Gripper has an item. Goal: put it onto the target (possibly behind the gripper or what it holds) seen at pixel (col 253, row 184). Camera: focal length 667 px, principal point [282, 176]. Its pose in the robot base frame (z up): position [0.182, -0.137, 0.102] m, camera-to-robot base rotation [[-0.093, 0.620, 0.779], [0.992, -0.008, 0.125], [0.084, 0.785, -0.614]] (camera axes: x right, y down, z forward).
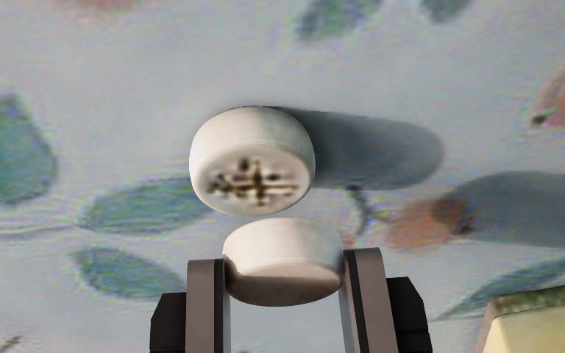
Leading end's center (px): [281, 241]
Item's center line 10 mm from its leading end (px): [285, 287]
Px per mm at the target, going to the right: 5.2
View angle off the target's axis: 53 degrees
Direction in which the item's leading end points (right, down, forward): [-0.07, -0.86, 0.51]
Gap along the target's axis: 5.3 mm
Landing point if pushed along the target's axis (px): [279, 219]

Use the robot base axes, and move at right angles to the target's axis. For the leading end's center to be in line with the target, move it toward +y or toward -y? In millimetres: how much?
6.2 mm -y

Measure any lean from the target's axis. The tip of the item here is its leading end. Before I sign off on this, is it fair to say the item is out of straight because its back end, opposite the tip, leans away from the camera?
Yes

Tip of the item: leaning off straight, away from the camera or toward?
Toward

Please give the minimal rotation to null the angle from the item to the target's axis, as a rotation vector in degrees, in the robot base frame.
[0, -7, 0]

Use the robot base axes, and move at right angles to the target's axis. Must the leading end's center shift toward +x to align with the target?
No

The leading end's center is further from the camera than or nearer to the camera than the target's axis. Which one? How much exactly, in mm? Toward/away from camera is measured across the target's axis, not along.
12.9 mm further

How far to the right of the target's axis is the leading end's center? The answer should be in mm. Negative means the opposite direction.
4.6

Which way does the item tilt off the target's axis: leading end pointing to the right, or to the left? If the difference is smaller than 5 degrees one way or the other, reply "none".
none
